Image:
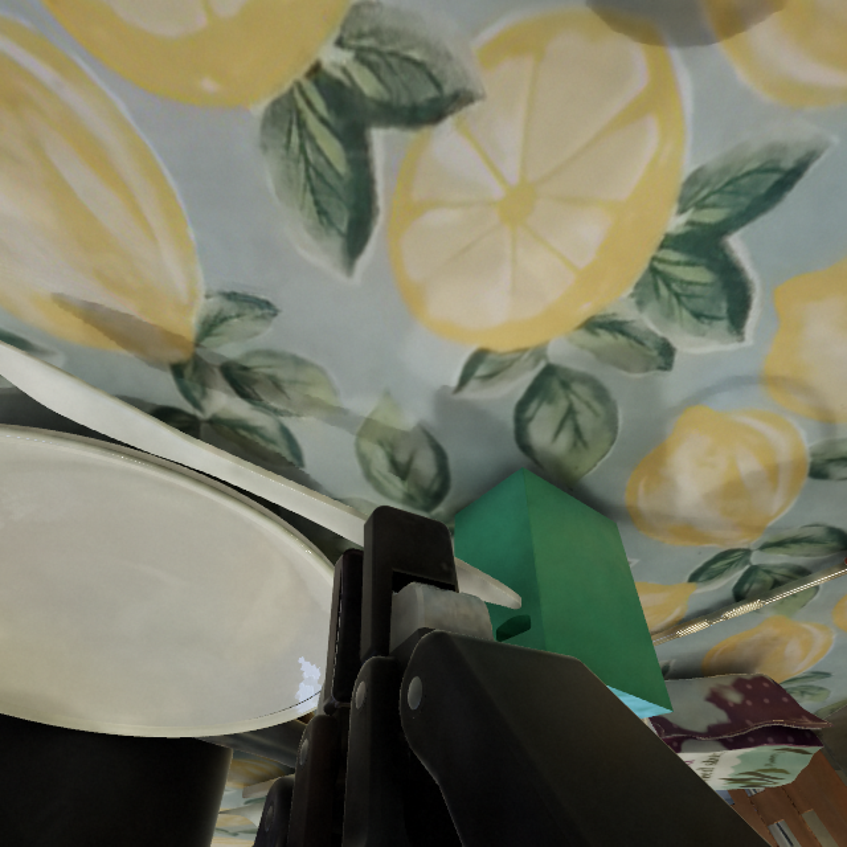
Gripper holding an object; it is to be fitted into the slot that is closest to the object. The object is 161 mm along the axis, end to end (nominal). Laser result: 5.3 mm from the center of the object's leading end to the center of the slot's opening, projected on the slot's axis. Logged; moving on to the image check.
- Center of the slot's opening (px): (512,627)
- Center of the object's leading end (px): (519,603)
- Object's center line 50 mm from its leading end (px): (362,529)
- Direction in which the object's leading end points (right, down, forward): [0.87, 0.46, 0.15]
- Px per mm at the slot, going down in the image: 3.6
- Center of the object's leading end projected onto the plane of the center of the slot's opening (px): (533,609)
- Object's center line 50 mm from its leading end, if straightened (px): (370,537)

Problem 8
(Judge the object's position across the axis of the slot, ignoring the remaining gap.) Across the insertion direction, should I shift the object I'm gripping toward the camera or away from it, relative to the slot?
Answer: I should shift it away from the camera.

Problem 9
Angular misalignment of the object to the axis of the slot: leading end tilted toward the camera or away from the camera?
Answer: Toward

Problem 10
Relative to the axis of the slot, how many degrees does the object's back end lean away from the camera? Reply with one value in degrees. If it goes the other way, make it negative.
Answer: 13

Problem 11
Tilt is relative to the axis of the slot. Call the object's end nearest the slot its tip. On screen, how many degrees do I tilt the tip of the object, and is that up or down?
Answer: 2°, up

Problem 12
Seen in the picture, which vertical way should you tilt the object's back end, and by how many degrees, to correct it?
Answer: Down, 2°
